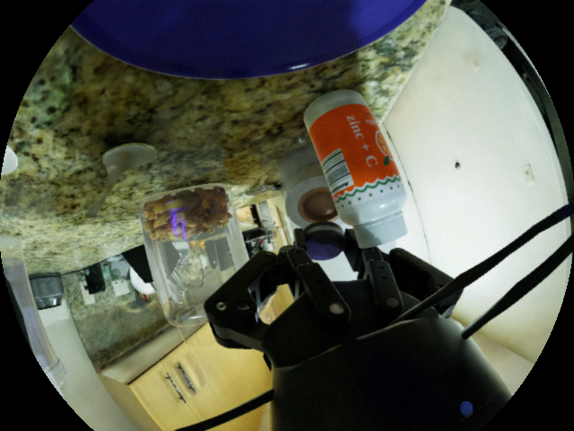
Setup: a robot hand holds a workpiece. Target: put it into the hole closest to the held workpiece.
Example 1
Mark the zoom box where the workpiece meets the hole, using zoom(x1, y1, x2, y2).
zoom(260, 160, 360, 260)
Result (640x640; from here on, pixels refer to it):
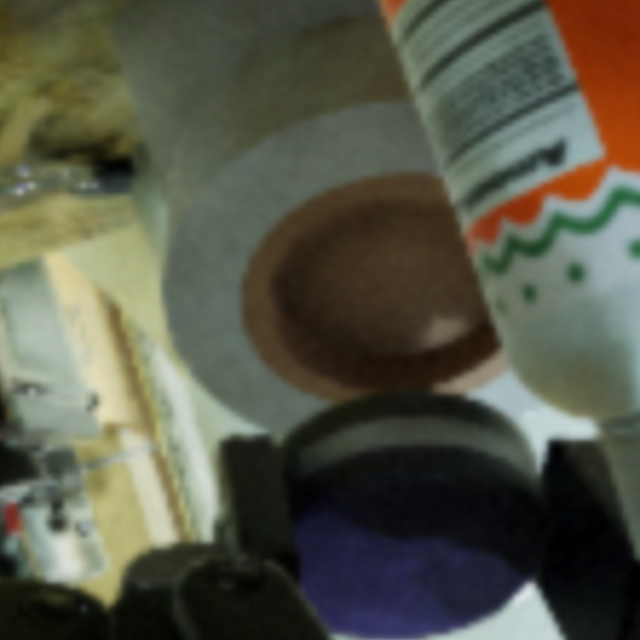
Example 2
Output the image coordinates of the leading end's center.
(398, 484)
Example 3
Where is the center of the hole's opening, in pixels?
(399, 301)
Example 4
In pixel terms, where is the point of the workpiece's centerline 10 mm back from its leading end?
(405, 540)
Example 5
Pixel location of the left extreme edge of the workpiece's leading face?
(259, 501)
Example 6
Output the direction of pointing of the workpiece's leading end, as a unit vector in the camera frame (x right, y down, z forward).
[0.02, -0.70, 0.71]
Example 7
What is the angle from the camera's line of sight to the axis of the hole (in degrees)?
42
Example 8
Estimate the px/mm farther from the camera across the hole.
4.7
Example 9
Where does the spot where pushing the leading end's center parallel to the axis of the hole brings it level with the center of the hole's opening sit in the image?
(380, 331)
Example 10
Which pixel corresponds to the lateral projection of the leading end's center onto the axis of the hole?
(420, 454)
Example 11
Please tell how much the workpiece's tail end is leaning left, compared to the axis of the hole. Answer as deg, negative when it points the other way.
-1
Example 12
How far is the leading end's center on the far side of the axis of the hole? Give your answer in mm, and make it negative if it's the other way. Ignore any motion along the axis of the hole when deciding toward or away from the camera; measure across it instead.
5.9
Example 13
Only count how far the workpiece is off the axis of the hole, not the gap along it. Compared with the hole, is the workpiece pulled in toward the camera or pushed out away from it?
Pushed out
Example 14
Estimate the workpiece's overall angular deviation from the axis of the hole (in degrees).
1
